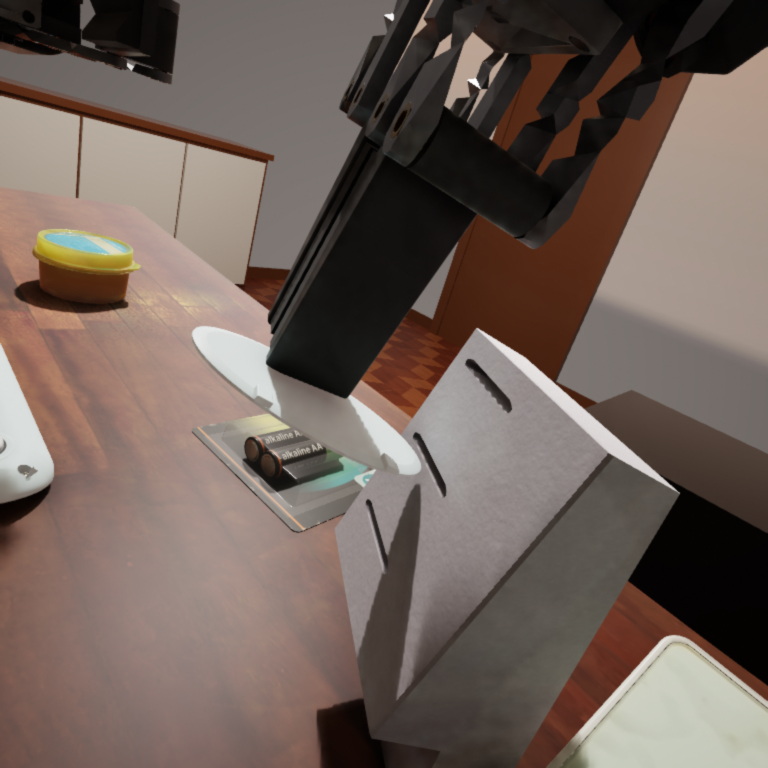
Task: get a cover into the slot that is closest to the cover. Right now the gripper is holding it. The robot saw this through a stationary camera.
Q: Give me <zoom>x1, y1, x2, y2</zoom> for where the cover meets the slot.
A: <zoom>110, 260, 540, 690</zoom>
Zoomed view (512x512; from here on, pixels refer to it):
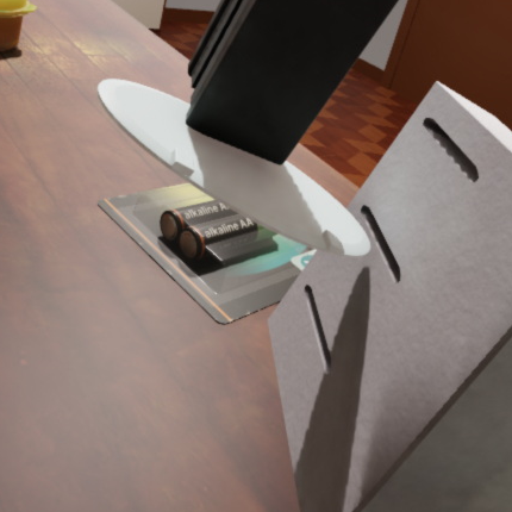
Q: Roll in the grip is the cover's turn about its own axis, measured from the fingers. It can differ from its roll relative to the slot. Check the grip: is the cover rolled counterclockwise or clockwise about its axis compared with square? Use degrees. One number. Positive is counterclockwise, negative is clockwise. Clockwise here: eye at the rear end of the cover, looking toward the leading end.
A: 5.6
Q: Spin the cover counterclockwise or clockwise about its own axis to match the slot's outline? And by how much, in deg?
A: 0.6° counterclockwise
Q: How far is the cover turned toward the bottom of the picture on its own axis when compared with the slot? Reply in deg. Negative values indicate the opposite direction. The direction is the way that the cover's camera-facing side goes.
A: 0.6
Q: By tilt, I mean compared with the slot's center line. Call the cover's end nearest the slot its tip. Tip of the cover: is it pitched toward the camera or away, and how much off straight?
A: Away, 3.5°
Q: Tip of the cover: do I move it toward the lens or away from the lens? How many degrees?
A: Toward the lens, 3.5°
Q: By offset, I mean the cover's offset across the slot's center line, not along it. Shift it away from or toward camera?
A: Toward
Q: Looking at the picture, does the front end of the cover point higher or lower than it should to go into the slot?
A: lower
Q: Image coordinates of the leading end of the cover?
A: (367, 238)
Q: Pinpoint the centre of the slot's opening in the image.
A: (379, 239)
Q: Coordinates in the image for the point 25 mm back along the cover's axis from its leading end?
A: (283, 191)
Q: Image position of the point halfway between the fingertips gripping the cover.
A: (238, 103)
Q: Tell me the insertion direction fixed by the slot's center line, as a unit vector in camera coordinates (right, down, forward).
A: [0.82, 0.42, 0.39]
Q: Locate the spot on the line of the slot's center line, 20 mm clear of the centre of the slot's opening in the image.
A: (308, 206)
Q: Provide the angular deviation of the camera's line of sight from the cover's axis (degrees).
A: 56.5
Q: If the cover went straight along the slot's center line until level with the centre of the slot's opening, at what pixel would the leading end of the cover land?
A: (373, 241)
